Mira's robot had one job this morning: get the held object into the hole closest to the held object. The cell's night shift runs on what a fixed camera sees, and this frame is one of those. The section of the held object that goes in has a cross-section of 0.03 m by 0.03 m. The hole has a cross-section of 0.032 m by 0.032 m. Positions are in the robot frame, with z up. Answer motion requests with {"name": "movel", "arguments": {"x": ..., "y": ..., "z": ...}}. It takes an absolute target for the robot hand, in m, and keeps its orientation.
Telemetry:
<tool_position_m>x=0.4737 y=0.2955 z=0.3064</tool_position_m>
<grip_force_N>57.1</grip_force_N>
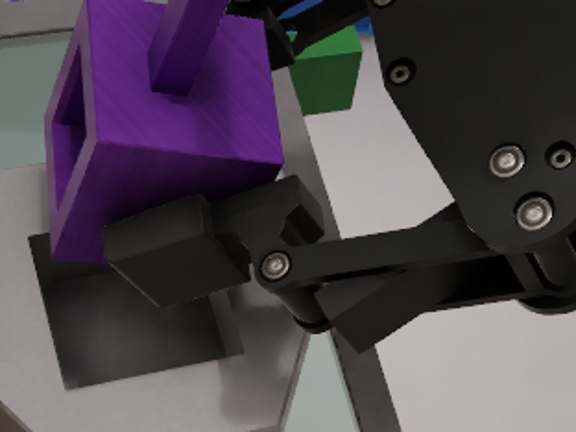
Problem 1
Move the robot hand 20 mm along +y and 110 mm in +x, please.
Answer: {"name": "movel", "arguments": {"x": 0.5837, "y": 0.3155, "z": 0.3064}}
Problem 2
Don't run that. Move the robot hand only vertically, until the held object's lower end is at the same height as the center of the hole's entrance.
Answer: {"name": "movel", "arguments": {"x": 0.4737, "y": 0.2955, "z": 0.2950}}
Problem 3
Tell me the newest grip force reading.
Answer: 57.1 N
